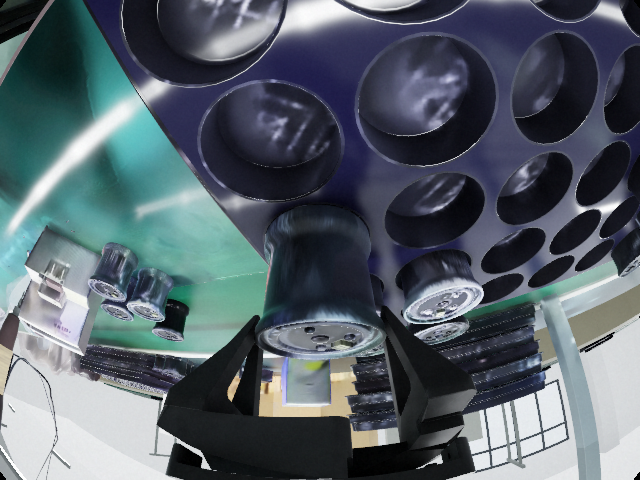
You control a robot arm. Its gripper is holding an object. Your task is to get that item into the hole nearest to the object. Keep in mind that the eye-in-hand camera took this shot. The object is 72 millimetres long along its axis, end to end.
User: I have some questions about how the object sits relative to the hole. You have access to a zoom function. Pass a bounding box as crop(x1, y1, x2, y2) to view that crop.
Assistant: crop(200, 150, 430, 380)
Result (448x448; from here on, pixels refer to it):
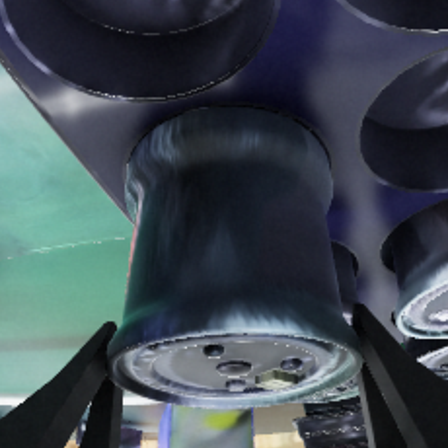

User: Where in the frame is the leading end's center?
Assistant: (228, 177)

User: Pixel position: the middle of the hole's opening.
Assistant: (229, 178)

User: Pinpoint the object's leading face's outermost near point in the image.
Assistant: (227, 104)

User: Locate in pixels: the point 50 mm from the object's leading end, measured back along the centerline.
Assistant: (232, 308)

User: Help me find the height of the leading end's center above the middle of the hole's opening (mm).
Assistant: 2.4 mm

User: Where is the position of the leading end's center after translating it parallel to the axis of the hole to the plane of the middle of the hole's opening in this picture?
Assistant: (228, 172)

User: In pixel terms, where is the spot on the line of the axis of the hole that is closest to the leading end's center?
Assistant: (229, 183)

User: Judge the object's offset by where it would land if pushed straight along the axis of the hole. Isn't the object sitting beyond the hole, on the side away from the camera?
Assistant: No

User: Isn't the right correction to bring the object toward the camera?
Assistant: No

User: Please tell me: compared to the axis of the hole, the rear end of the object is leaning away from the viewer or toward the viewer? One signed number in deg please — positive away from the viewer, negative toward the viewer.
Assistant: 0

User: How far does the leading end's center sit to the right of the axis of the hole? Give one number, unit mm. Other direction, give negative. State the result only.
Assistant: -0.3

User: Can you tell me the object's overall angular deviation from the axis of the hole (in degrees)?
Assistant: 1°
